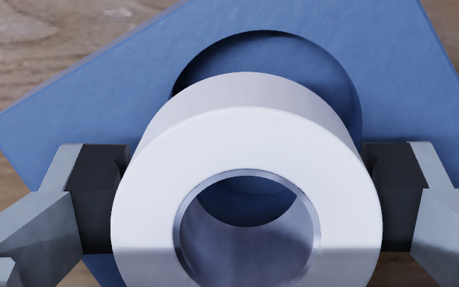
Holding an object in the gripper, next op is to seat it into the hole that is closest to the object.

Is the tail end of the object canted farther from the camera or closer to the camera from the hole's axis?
Farther
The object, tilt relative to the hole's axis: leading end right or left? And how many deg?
1° right
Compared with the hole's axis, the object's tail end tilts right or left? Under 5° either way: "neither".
neither
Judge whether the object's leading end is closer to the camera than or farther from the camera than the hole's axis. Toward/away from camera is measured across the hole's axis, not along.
Farther
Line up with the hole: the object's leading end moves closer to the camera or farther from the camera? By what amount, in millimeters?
5.2 mm closer
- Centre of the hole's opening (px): (263, 127)
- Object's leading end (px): (246, 178)
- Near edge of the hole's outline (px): (256, 30)
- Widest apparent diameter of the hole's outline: 198 px
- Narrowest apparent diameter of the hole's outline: 187 px
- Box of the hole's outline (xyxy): [164, 29, 362, 218]
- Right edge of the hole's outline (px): (362, 120)
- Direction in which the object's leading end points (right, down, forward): [0.00, -0.25, 0.97]
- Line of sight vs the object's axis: 27°
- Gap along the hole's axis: 19.5 mm
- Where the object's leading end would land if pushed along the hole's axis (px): (245, 147)
